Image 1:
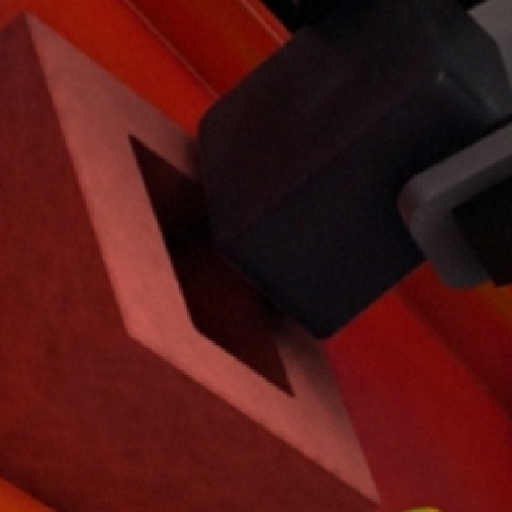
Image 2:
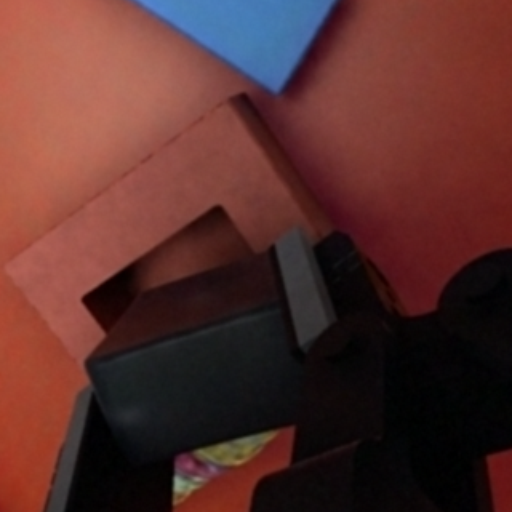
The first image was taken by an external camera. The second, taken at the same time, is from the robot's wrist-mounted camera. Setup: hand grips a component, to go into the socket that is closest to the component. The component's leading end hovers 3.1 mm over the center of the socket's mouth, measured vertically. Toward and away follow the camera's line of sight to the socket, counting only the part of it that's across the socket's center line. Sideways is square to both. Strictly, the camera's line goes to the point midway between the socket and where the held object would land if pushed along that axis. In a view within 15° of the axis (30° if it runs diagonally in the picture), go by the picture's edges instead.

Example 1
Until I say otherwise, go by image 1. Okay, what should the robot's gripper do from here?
Turn the component 15° counterclockwise, as seen from its rear end. Move the component 15.8 mm to the near side. Then push it straight in.
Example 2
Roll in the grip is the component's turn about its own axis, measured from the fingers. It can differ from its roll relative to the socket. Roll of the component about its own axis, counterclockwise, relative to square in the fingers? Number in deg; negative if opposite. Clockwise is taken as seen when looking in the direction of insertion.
-19
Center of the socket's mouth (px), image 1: x=210, y=264
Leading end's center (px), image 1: x=253, y=233
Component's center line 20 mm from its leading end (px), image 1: x=352, y=149
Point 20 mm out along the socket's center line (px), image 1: x=314, y=182
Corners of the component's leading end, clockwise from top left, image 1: x=191, y=121, x=290, y=210, x=318, y=349, x=212, y=257
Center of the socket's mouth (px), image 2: x=175, y=292
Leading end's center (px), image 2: x=238, y=308
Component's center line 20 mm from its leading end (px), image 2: x=226, y=339
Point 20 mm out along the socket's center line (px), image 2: x=154, y=322
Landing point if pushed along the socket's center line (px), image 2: x=240, y=304
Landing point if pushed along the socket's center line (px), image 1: x=237, y=245
